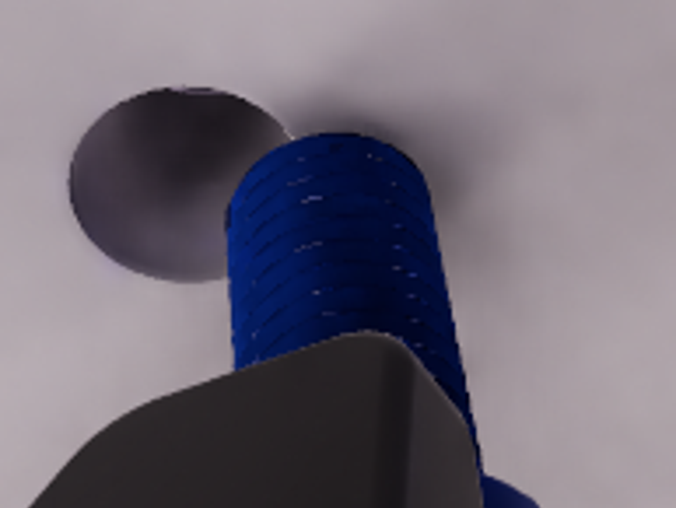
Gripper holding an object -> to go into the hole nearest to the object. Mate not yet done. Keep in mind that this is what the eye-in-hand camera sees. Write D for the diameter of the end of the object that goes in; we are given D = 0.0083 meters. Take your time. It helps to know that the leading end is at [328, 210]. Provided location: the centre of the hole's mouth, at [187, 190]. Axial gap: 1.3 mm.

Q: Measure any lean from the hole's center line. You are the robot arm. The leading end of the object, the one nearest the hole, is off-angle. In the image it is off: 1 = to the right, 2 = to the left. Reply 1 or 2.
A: 2
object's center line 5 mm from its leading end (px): [337, 292]
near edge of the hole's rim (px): [190, 92]
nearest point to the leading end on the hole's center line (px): [185, 209]
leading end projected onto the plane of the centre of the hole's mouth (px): [328, 190]
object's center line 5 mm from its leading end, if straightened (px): [329, 293]
